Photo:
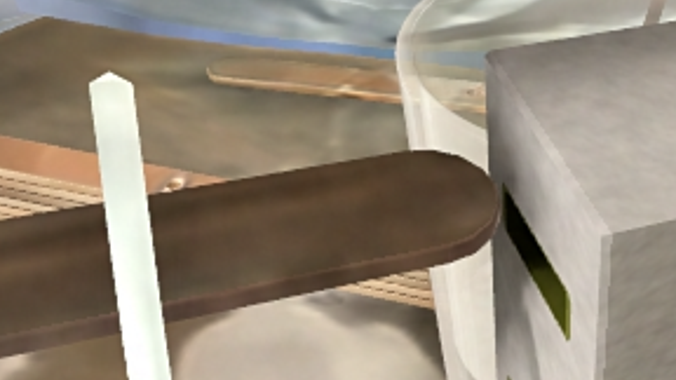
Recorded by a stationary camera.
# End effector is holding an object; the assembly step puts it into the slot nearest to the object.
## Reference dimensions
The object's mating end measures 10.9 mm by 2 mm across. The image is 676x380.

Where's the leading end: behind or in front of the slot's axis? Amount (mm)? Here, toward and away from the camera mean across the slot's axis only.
1.0 mm behind

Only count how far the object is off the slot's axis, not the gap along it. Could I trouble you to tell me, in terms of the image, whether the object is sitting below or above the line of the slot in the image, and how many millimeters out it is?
Above, 5.5 mm

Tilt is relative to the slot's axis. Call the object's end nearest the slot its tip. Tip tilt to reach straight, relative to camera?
2° toward the camera.

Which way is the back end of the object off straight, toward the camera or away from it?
Toward the camera, by 2°.

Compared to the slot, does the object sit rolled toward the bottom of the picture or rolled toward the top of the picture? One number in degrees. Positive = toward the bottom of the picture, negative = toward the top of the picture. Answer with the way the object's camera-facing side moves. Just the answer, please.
7

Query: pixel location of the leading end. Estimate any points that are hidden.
[496, 192]

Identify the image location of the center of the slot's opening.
[534, 259]

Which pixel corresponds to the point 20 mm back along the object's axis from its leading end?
[218, 244]

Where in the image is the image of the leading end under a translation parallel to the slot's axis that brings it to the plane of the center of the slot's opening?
[514, 188]
